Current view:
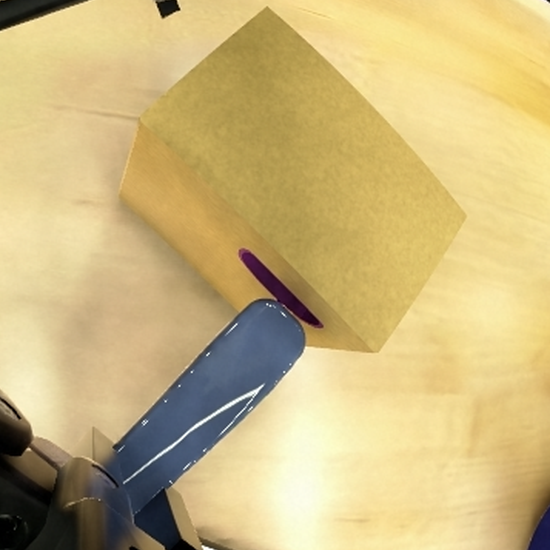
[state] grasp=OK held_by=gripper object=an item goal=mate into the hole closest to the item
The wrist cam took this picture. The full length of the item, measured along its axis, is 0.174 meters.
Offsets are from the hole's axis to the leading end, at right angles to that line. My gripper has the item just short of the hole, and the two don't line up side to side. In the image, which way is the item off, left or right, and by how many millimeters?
Right, 5 mm
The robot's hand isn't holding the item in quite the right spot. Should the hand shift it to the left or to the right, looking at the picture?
It should shift it to the left.
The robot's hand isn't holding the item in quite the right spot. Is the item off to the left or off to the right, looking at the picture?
It's off to the right.
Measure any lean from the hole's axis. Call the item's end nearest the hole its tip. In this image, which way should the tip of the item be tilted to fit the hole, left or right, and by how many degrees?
Left, 2.5 degrees
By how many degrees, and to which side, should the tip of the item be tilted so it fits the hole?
2.5° to the left
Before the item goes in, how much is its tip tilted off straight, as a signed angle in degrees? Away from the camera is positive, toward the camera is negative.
-10.3°
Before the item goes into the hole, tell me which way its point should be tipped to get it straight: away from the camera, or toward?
Away
